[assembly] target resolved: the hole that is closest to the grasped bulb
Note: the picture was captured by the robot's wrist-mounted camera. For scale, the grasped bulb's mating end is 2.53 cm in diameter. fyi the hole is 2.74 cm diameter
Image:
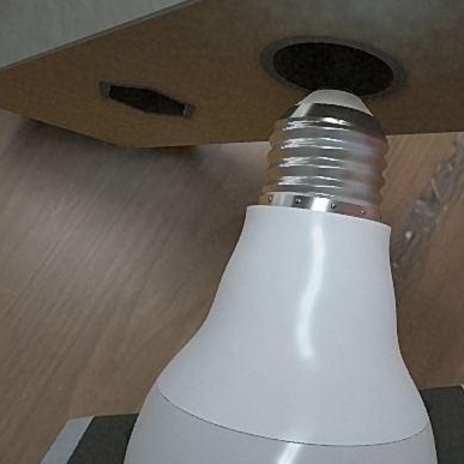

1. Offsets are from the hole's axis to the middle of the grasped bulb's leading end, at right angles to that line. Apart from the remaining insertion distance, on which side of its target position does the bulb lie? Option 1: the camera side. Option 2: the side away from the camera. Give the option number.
1
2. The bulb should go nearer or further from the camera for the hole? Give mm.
Further, 4.0 mm.
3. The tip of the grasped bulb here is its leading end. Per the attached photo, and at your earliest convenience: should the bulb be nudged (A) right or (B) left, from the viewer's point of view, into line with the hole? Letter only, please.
B
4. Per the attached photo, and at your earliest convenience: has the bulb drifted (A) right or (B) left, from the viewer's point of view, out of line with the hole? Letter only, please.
A
